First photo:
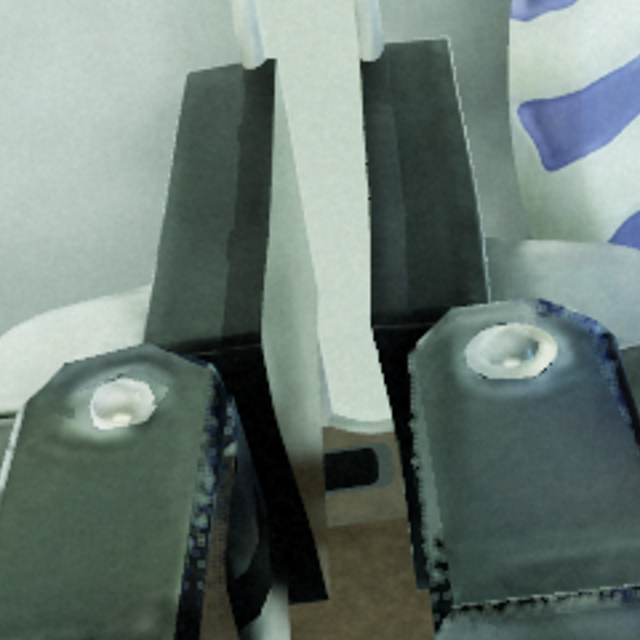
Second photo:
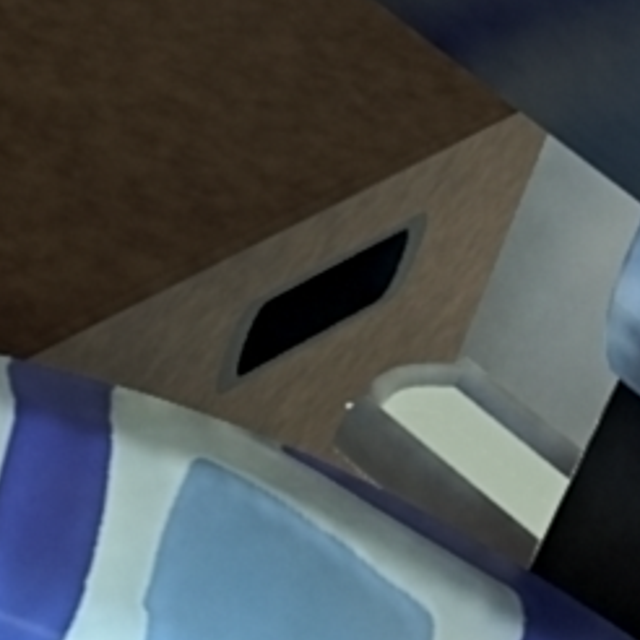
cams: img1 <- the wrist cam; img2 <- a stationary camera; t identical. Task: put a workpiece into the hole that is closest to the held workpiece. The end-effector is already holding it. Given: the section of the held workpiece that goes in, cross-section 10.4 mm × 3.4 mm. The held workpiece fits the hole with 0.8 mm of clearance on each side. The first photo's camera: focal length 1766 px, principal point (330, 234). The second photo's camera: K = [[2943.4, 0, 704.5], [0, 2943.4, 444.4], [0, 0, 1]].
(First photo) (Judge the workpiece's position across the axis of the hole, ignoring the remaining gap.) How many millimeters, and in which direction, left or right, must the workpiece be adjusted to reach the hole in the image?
6 mm, left

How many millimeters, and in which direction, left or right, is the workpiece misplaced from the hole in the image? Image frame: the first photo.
6 mm, right

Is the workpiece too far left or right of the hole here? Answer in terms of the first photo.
right

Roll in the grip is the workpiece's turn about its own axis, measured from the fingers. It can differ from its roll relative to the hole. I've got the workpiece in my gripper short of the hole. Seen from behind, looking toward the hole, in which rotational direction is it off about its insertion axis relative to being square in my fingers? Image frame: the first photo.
Clockwise

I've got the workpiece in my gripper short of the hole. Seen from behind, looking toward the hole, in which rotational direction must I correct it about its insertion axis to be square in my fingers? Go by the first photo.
Counter-clockwise

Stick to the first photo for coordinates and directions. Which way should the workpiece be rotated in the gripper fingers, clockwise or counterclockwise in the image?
Counterclockwise

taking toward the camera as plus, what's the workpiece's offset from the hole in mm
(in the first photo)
+4 mm

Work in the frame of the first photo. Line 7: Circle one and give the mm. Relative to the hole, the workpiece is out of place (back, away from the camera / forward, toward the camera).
Forward, toward the camera, 4 mm

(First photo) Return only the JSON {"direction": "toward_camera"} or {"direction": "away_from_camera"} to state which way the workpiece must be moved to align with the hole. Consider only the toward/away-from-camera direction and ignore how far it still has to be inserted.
{"direction": "away_from_camera"}

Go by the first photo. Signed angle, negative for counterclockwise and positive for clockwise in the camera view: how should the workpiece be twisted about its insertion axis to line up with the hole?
-11°
